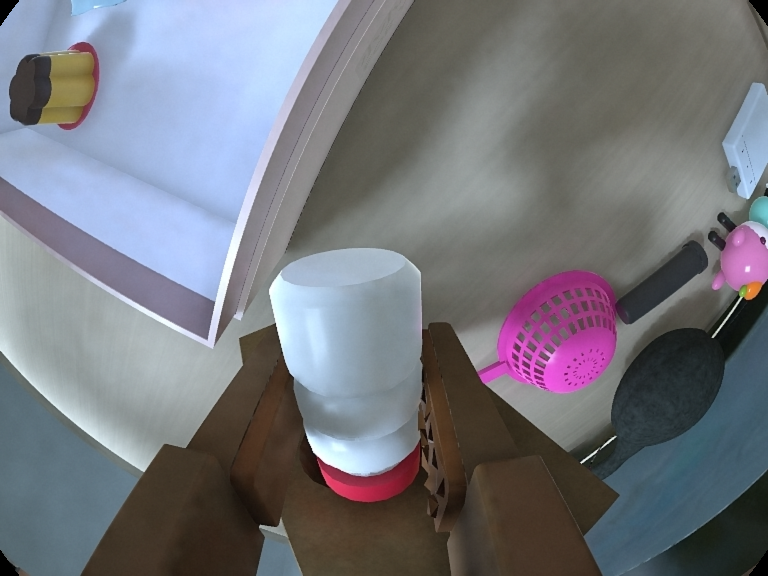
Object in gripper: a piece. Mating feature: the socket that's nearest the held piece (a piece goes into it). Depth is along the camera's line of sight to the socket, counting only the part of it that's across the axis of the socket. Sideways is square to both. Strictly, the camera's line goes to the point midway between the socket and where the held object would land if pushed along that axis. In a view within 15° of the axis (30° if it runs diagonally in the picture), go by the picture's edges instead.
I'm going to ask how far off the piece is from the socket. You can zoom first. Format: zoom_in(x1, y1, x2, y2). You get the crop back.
zoom_in(200, 146, 630, 576)
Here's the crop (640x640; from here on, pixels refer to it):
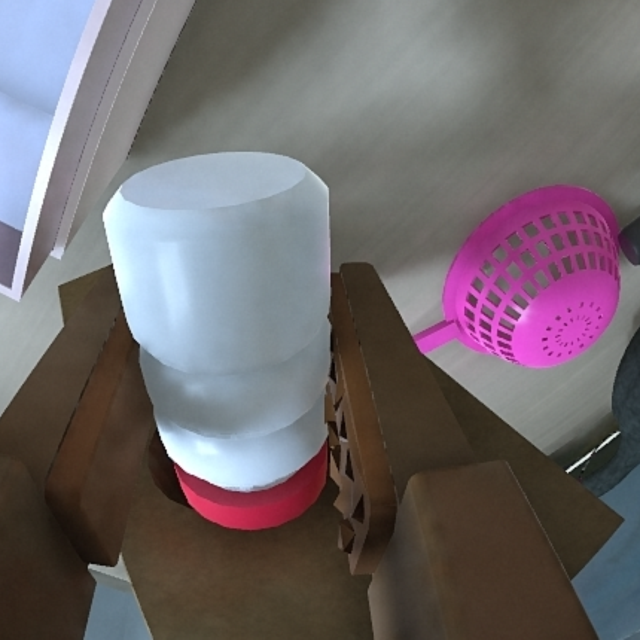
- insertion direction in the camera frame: [0.17, 0.86, 0.47]
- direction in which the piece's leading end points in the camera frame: [0.07, 0.93, 0.36]
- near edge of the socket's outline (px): [244, 504]
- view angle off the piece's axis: 38°
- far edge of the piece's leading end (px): [230, 426]
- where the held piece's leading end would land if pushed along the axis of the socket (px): [259, 486]
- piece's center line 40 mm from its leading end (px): [216, 214]
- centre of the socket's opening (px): [218, 445]
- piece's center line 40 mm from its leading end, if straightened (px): [165, 243]
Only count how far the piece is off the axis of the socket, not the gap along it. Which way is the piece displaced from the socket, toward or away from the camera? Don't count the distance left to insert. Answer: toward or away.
toward
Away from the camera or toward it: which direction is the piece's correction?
Away from the camera.
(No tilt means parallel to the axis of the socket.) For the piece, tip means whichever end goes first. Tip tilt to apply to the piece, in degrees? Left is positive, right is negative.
-8°
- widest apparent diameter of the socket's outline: 148 px
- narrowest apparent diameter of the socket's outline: 117 px
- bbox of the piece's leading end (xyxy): [182, 422, 327, 533]
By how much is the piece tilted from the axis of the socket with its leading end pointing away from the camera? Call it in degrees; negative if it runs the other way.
-4
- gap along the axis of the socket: 4.2 mm
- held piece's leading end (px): [253, 473]
